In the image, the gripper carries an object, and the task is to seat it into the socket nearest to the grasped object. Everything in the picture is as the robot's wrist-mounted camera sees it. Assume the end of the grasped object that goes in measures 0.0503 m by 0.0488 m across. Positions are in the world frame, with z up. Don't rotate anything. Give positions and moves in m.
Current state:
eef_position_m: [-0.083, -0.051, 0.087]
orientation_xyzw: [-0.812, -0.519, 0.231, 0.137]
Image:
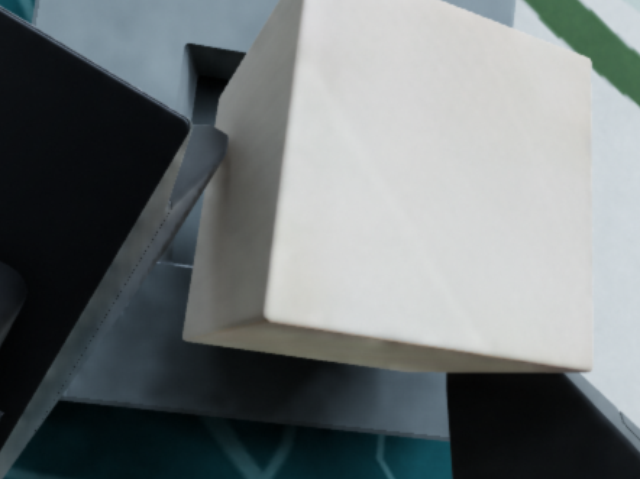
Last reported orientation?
[-0.812, -0.519, 0.231, 0.137]

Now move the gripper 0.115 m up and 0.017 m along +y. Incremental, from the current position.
[0.000, 0.017, 0.115]
